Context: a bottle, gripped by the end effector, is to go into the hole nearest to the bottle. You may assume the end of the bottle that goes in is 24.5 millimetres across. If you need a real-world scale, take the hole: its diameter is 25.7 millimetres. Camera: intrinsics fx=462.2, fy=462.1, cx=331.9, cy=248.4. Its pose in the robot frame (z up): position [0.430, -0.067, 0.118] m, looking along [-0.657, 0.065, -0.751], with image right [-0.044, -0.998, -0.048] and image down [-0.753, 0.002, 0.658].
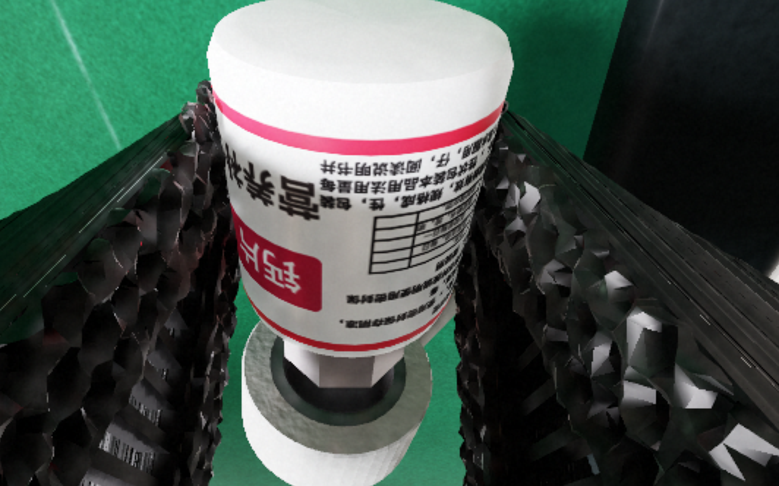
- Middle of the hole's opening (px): [339, 361]
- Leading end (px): [343, 337]
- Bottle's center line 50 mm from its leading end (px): [356, 96]
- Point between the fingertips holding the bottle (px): [354, 129]
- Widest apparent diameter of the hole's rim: 112 px
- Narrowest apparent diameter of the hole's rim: 94 px
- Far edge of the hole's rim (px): [348, 319]
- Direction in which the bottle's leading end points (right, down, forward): [-0.02, 0.75, 0.66]
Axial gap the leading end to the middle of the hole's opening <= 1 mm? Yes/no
No
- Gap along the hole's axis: 14.6 mm
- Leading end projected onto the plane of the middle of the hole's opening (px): [334, 377]
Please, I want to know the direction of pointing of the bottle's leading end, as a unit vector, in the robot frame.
[-1.00, 0.06, 0.00]
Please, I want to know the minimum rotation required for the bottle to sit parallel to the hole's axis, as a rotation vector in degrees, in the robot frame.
[0, 0, -6]
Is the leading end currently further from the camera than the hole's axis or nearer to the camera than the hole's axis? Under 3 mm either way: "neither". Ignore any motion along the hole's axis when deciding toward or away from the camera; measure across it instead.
Nearer
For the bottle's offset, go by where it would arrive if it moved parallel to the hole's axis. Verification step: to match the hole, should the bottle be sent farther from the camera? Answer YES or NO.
YES
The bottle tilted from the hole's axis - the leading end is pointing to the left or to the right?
Right
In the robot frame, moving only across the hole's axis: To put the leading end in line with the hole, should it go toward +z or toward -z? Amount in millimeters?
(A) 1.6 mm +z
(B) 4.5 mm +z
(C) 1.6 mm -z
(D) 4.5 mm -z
D
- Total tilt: 6°
